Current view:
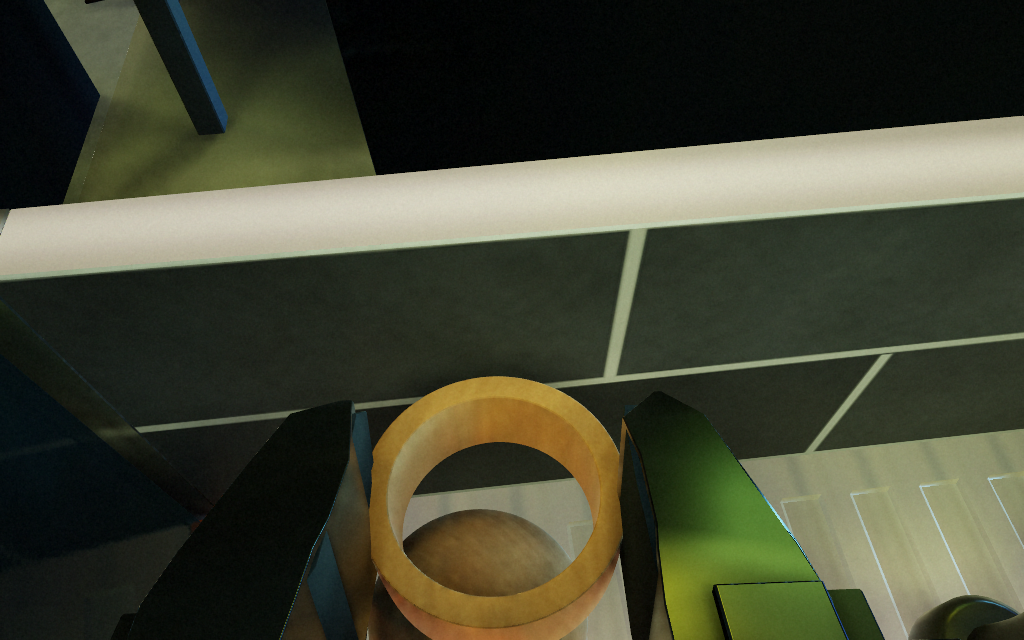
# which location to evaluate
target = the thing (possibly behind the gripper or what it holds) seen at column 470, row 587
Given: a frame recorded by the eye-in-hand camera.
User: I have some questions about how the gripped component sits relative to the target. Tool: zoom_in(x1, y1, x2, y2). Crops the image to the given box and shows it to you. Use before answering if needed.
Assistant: zoom_in(320, 230, 730, 640)
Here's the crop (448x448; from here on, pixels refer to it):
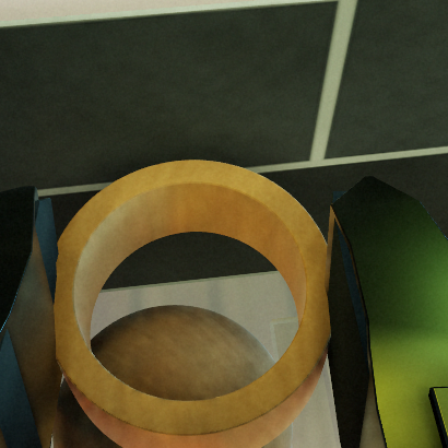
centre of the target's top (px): [163, 391]
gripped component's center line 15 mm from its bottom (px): [190, 282]
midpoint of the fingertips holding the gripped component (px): [188, 221]
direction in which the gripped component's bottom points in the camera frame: [0.02, 0.62, 0.78]
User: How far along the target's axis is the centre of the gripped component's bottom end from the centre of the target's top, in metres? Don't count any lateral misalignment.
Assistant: Hard to tell when looking along the axis: about 0.0050 to 0.0190 m. A side view would help.
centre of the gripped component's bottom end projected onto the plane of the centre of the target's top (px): [195, 340]
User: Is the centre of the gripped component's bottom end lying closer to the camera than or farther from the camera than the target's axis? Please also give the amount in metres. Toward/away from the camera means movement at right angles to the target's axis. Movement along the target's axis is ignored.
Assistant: farther, 0.0069 m
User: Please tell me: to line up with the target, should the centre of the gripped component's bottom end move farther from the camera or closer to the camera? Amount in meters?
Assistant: closer, 0.0069 m
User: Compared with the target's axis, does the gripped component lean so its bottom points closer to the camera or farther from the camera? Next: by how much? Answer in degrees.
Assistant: closer, 3.7 deg
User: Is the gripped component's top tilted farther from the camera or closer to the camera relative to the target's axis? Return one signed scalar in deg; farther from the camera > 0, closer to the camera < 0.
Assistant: 3.7
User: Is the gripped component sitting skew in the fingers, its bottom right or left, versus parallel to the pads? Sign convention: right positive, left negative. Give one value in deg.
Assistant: -0.1
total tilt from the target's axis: 3.7 deg
